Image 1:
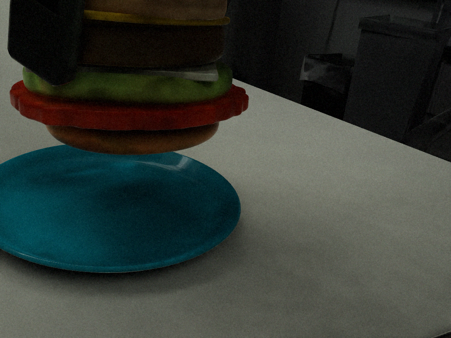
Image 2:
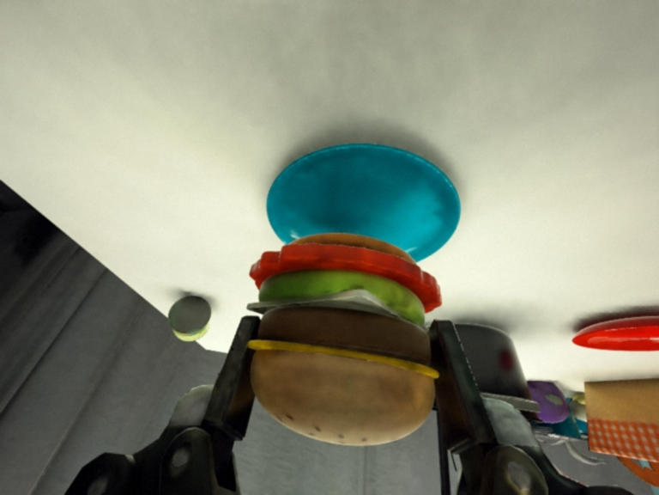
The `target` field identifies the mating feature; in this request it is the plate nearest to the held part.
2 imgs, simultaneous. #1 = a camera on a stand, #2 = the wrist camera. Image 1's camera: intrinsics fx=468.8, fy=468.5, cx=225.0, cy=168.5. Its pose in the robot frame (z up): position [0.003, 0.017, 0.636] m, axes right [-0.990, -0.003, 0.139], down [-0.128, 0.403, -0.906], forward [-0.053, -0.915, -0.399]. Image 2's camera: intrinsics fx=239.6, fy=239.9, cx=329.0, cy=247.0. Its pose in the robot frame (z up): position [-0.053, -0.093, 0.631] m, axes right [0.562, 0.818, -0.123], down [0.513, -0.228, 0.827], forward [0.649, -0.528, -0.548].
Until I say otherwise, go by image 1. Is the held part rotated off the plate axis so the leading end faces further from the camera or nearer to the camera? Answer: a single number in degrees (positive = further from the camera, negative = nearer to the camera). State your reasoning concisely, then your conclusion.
If it were straight, the held part would be seen about 70° from end-on
It's seen about 74° from end-on
Its rear end leans 74 - 70 = 4° further from the camera, so its leading end points nearer to the camera
So: -4
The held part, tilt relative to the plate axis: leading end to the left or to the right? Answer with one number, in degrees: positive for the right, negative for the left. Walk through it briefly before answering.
Leading end at (134, 130)
30 mm back along its center line: (133, 48)
If it were straight, that would be at (139, 49)
The difference has a component of 6.1 px to the left
At about 2.92 px/mm, that's 6.1 / 2.92 = 2.1 mm
Its rear end leans asin(2.1 / 30) = 4° that way, so its leading end points to the right
So: 4
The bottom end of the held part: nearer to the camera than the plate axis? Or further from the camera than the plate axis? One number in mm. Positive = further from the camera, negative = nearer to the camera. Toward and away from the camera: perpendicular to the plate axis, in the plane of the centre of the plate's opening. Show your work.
Image 1: leading end at (134, 130), plate at (113, 192)
Image 2: leading end at (346, 264), plate at (358, 227)
Let g be the gap along the axis, d the offset away from image 1's camera, and s the offset to the right in image 1
s ≈ 6.5 mm
In image 1 it looks 23.4 mm out along the axis: 0.89 g + 0.46 d - 0.01 s = 23.4
In image 2 it looks -4.7 mm across the axis (right is positive): -0.75 d - 0.66 s = -4.7
Solving: g = 26.1 mm, d = 0.5 mm
So: 0.5
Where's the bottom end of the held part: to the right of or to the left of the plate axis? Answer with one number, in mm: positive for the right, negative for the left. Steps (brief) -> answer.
Leading end at (134, 130), plate at (113, 192)
Gap along the axis ≈ 26.2 mm
Pushed straight in, it lands at (130, 192)
Its miss has a component of 16.9 px to the right
Scale that way ≈ 2.6 px/mm
Offset = 16.9 / 2.6 = 6.5 mm
So: 6.5
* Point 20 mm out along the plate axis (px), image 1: (115, 144)
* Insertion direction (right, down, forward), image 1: [-0.14, 0.91, 0.40]
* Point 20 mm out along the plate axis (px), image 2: (356, 259)
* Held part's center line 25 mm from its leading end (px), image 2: (341, 317)
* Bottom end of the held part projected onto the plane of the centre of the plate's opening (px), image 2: (350, 222)
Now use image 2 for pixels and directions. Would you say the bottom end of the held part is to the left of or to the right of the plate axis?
Left
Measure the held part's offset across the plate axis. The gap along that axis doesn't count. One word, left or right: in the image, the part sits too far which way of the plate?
left
